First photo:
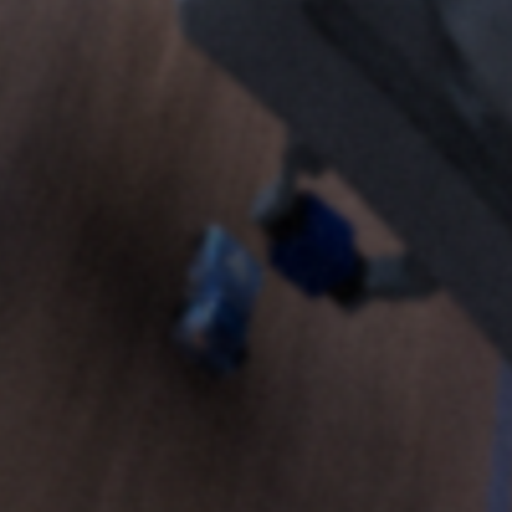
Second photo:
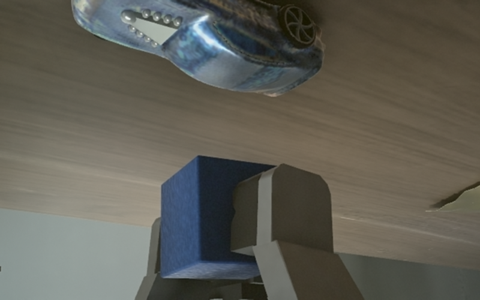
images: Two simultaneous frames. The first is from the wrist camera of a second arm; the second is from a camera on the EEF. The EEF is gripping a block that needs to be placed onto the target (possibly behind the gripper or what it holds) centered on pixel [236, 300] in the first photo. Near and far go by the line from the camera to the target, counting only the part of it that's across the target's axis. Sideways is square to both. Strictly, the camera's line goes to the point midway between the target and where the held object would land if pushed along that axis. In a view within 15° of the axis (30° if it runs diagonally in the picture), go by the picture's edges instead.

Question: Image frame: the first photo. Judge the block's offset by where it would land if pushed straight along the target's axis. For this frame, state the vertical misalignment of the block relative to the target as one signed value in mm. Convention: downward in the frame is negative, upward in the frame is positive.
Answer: +1 mm
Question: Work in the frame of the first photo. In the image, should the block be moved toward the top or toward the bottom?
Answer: Bottom
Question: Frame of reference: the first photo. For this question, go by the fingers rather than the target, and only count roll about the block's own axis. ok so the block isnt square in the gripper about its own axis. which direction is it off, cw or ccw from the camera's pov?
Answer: ccw
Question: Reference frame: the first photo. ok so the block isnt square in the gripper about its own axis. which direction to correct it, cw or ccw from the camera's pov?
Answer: cw
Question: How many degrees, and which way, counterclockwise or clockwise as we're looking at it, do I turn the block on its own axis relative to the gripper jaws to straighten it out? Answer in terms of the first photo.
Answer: 10 degrees clockwise
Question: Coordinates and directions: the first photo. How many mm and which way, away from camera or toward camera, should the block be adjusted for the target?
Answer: 6 mm toward the camera.
